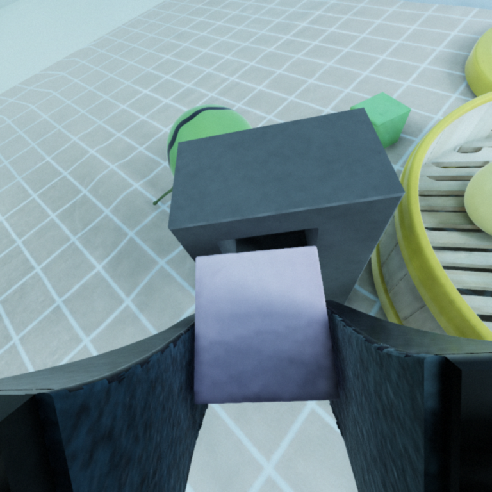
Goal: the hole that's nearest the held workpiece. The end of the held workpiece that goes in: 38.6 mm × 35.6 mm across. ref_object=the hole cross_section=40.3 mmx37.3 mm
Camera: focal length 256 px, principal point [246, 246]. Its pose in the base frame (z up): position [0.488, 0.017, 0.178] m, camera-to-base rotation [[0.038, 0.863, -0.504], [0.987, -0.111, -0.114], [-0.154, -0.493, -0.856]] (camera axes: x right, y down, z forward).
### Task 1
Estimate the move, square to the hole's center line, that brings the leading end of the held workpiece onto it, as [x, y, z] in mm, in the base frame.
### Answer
[-0.1, 4.0, -15.2]
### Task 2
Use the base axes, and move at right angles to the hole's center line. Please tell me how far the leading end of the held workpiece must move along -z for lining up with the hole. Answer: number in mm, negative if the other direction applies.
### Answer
15
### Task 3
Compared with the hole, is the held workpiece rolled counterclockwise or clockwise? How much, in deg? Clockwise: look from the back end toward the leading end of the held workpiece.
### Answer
2° clockwise
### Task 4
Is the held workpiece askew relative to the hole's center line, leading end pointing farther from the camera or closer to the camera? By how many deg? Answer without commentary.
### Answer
10° closer
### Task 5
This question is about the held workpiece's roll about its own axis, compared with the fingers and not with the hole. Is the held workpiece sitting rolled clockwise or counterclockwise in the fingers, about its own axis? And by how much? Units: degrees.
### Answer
1° counterclockwise
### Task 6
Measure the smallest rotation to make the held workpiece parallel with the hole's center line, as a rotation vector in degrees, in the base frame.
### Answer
[0, -10, 2]
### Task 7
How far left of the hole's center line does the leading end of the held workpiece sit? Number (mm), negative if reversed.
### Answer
5
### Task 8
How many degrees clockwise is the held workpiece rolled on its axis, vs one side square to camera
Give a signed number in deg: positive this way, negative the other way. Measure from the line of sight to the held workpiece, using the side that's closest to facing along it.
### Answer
-3
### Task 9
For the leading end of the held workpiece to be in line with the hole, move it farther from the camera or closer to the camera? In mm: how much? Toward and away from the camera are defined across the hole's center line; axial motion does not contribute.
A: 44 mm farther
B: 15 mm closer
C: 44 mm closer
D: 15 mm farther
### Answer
D
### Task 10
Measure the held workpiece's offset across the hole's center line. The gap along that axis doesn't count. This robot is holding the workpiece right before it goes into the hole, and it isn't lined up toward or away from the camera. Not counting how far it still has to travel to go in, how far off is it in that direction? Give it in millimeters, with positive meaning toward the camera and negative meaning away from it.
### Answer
+15 mm
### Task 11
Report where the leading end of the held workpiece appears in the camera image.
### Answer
[259, 265]
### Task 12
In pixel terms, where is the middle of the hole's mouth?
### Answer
[271, 259]
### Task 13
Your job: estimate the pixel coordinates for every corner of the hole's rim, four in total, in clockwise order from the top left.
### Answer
[215, 241], [318, 227], [312, 273], [237, 282]
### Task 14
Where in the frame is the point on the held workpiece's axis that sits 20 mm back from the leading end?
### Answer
[263, 323]
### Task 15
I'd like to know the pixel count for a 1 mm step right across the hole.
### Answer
2.4
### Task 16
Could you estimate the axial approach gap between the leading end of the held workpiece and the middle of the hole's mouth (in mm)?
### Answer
9
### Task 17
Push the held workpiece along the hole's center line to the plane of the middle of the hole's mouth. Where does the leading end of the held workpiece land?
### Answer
[257, 242]
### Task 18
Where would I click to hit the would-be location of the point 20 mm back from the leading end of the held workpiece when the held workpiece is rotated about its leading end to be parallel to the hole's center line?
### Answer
[264, 321]
